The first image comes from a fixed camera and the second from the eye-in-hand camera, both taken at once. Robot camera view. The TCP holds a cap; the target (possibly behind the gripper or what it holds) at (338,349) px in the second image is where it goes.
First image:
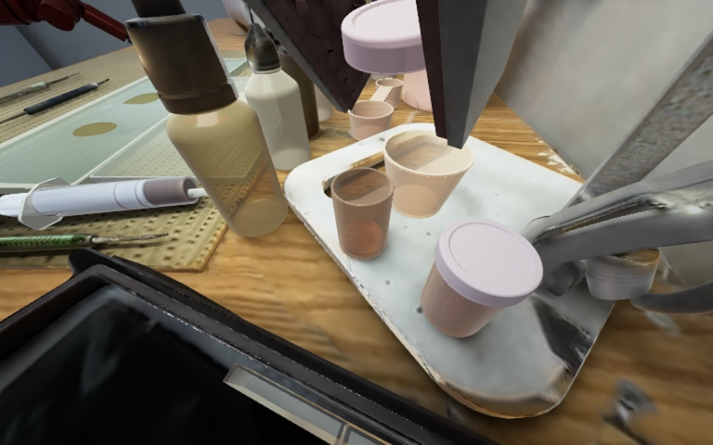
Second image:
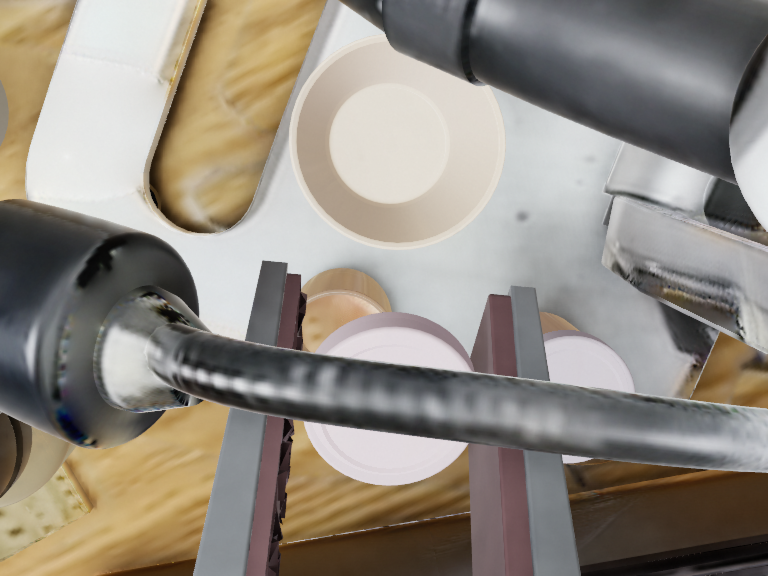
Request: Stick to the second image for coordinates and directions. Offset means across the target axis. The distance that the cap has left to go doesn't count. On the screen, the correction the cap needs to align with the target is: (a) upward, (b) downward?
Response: (b) downward
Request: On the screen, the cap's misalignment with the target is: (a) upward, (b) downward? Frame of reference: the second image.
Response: (a) upward
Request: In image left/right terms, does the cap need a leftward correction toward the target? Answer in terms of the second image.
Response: Yes
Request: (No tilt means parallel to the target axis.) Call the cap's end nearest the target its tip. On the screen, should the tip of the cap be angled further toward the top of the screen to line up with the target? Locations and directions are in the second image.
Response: No
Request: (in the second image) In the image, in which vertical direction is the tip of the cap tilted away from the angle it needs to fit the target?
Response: Up
